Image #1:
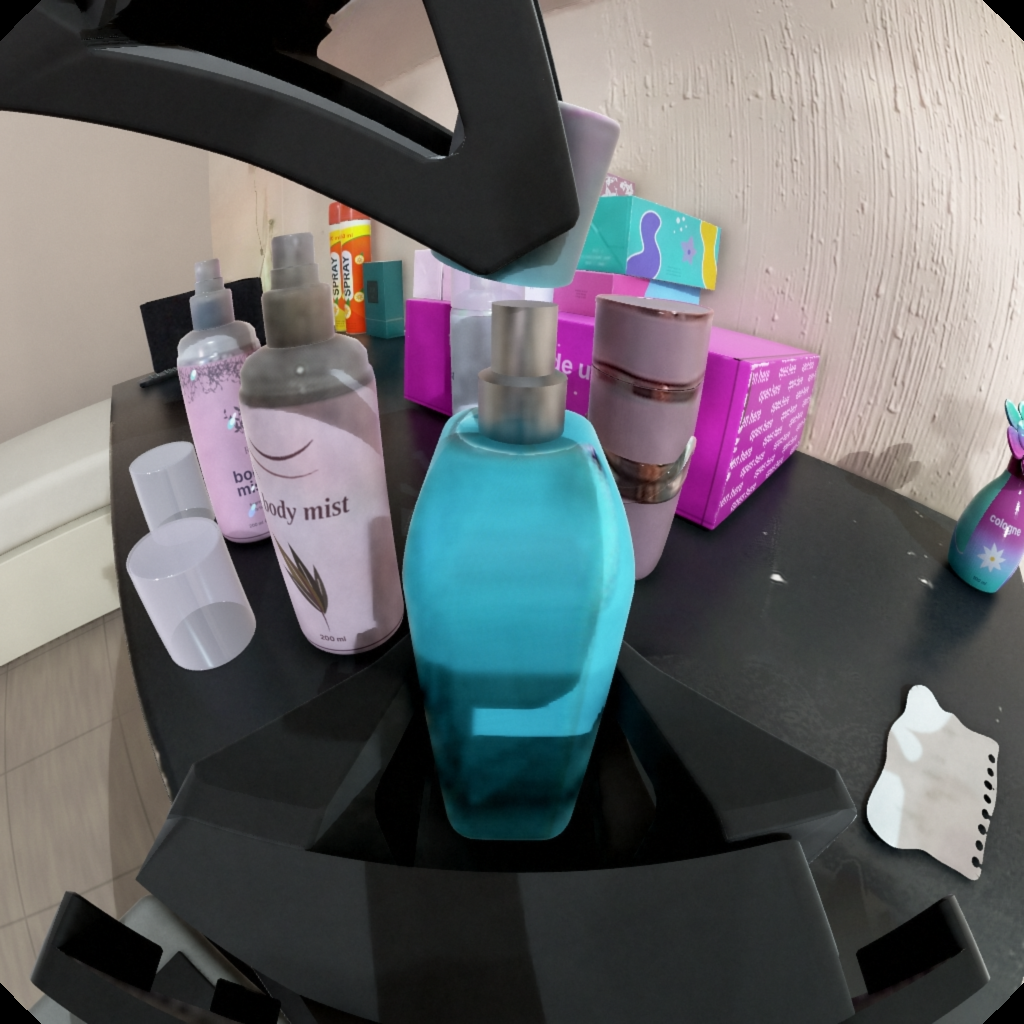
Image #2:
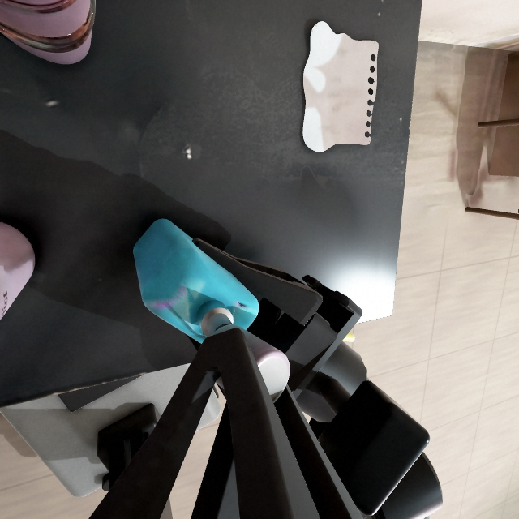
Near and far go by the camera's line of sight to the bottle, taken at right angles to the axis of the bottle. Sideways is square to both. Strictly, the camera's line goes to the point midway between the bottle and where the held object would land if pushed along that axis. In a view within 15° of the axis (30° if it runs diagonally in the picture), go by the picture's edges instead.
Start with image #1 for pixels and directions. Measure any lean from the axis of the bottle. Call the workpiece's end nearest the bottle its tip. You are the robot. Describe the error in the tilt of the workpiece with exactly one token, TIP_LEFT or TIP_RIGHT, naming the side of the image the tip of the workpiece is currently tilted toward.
TIP_LEFT
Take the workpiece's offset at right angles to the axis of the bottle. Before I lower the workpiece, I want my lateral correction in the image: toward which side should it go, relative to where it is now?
The right.
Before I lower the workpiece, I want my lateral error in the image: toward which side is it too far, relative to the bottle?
The left.
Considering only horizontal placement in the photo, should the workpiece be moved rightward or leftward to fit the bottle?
It should be moved rightward.
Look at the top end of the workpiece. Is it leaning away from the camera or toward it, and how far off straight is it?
Toward the camera, 14.3 degrees
